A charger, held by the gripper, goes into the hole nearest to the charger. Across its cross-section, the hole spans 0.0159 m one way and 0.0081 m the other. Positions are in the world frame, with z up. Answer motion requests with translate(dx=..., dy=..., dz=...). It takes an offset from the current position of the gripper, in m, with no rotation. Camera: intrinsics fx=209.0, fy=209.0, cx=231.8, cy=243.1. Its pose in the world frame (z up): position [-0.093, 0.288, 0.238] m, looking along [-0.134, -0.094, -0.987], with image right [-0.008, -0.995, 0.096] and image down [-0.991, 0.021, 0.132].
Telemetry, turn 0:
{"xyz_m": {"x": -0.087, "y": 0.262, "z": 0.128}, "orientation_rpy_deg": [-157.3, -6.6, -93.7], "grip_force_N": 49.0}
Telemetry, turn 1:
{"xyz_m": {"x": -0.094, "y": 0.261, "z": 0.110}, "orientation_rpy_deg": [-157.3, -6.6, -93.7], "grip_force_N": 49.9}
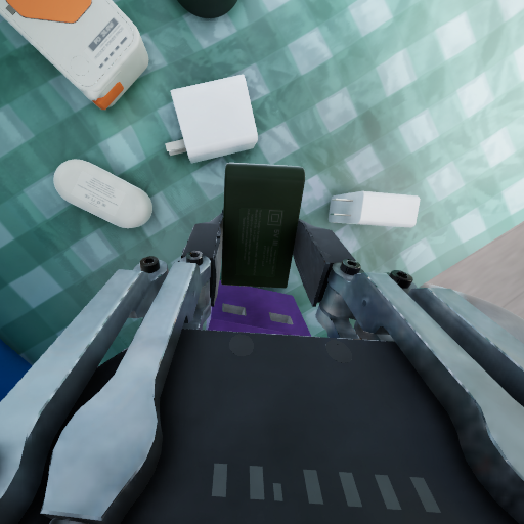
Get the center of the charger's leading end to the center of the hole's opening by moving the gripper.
translate(dx=-0.021, dy=0.010, dz=-0.007)
